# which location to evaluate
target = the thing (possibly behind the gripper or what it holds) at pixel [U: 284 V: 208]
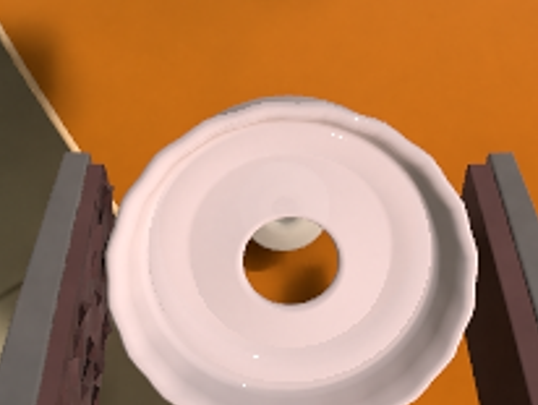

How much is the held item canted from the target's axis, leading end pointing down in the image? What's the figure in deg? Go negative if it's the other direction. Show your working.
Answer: Leading end at (287, 230)
20 mm back along its center line: (291, 278)
If it were straight, that would be at (291, 271)
The difference has a component of 7.0 px down in the image
At about 7.31 px/mm, that's 7.0 / 7.31 = 1.0 mm
Its tail end leans asin(1.0 / 20) = 3° that way, so its leading end points up in the image
Final answer: -3
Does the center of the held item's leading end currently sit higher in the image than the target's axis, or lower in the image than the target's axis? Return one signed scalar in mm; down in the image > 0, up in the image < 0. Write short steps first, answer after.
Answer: Leading end at (287, 230), target at (284, 208)
Gap along the axis ≈ 27.6 mm
Pushed straight on, it lands at (284, 190)
Its miss has a component of 17.3 px up in the image
Scale that way ≈ 5.28 px/mm
Offset = 17.3 / 5.28 = 3.3 mm
Final answer: -3.3
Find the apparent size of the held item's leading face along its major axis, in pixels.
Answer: 274 px
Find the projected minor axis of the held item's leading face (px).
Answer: 257 px
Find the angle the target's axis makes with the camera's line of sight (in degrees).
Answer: 14 degrees
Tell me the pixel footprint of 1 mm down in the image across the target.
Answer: 5.3
